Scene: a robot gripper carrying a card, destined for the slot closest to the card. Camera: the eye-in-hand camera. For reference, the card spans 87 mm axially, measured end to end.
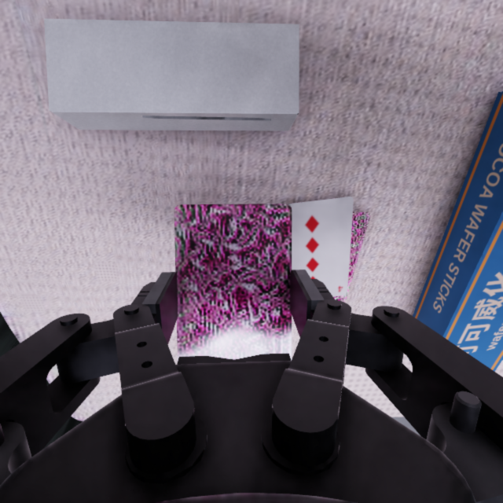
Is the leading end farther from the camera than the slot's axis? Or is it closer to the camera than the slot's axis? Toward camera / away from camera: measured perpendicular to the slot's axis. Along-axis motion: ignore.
Farther

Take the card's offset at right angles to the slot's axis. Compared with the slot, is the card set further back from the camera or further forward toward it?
Further back

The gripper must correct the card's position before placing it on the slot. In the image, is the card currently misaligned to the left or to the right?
To the right

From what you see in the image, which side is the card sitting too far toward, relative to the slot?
The right

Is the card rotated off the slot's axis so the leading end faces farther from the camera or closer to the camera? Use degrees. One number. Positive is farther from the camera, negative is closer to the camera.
0

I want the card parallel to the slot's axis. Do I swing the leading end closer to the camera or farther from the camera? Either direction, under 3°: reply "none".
none
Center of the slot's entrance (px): [207, 118]
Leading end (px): [233, 204]
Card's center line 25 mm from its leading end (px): [234, 255]
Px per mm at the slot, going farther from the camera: 0.8
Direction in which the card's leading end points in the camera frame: [-0.01, -1.00, -0.07]
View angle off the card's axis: 85°
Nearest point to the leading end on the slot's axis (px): [209, 203]
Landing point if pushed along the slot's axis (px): [232, 120]
